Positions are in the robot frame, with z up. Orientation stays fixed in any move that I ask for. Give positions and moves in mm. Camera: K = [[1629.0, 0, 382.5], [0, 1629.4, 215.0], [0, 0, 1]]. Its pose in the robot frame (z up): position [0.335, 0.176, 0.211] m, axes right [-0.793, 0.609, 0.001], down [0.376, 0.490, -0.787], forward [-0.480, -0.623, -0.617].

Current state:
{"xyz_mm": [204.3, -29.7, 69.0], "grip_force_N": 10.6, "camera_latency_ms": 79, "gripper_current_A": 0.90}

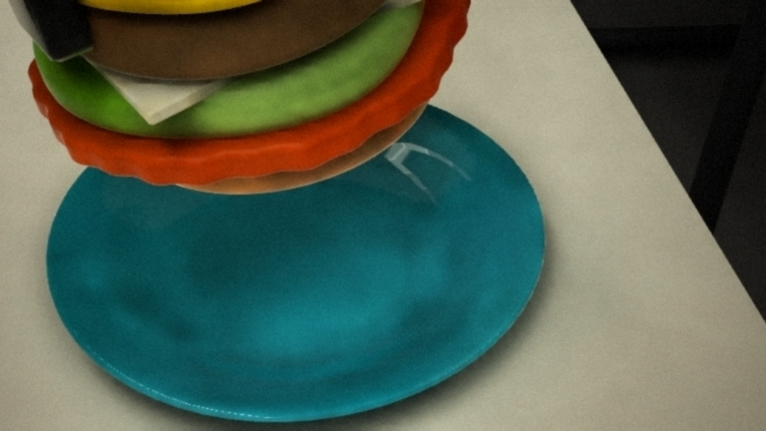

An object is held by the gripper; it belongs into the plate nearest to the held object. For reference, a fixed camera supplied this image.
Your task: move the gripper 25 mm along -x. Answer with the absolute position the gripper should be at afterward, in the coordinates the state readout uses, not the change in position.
[179.3, -29.7, 69.0]

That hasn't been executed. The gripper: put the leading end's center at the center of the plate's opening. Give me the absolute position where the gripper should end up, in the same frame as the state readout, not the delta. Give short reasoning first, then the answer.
Now at [204.3, -29.7, 69.0]
Move by [-1.3, -0.1, -35.0]
x: 204.3 - 1.3 = 203.0
y: -29.7 - 0.1 = -29.8
z: 69.0 - 35.0 = 34.0
Answer: [203.0, -29.8, 34.0]
